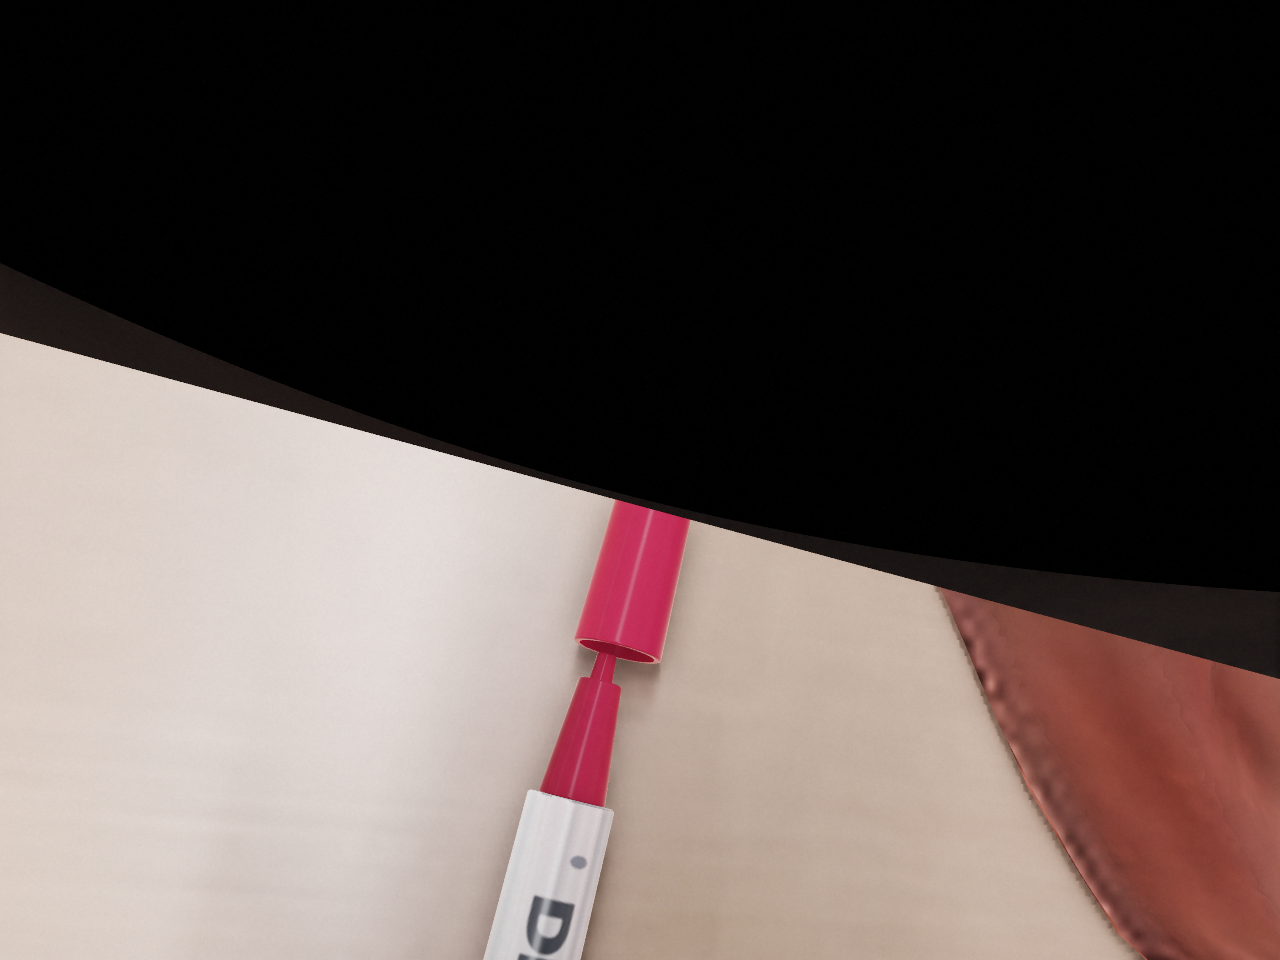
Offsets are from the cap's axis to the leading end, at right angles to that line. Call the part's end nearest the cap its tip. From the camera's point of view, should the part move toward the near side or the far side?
Toward the far side.
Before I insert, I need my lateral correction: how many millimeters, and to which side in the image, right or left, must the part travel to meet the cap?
1.6 mm, right
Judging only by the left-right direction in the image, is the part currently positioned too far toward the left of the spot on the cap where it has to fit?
Yes
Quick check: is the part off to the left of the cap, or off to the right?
It's off to the left.
